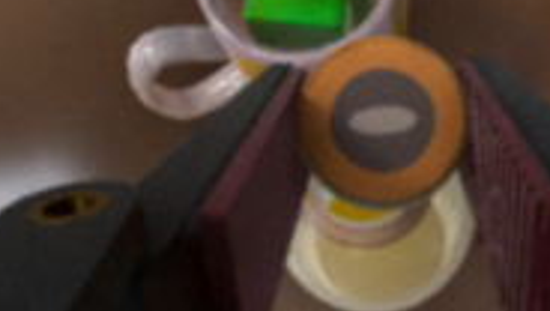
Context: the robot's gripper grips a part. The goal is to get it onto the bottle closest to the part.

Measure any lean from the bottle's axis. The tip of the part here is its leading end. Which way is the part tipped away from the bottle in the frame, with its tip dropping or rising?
rising
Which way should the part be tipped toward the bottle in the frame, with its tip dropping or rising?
dropping
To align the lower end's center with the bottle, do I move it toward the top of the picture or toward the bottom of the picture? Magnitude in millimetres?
Down, 3.3 mm
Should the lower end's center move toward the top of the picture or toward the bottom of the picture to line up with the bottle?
Down
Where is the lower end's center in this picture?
(383,132)
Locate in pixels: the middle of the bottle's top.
(364,175)
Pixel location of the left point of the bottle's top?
(296,175)
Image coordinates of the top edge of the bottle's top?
(364,110)
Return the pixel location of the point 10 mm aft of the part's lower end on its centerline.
(382,124)
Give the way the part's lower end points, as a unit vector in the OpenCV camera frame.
[0.01, 0.06, 1.00]
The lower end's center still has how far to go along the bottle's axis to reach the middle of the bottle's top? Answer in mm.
Unclear when looking along the axis: about 22 to 38 mm. A look from the side would help.
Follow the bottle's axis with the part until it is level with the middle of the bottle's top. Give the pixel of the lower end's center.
(385,162)
